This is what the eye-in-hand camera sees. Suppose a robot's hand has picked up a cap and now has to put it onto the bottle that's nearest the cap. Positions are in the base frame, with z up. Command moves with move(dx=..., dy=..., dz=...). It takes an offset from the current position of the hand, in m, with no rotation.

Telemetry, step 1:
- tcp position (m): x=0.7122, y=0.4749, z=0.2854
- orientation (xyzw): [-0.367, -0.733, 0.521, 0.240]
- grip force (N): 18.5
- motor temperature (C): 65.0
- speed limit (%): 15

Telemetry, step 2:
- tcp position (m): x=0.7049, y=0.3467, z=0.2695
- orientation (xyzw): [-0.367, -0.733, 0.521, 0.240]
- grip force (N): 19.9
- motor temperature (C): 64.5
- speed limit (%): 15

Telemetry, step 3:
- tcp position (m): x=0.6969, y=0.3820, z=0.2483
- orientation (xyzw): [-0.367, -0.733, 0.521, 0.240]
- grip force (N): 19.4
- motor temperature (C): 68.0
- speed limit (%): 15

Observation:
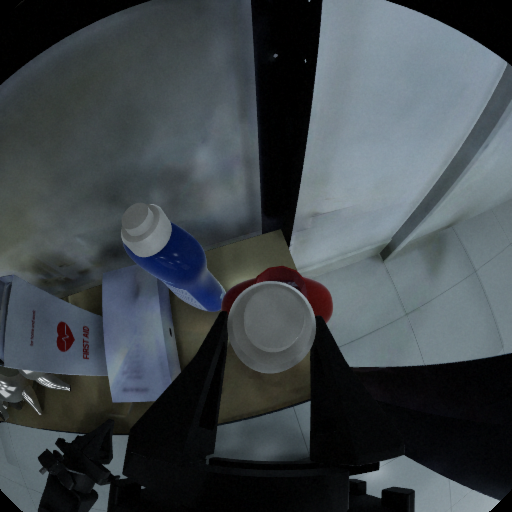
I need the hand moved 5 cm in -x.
move(dx=-0.0500, dy=0.0000, dz=0.0000)

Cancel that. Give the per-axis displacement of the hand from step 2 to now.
x=-0.0080, y=0.0353, z=-0.0212

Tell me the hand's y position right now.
0.3820
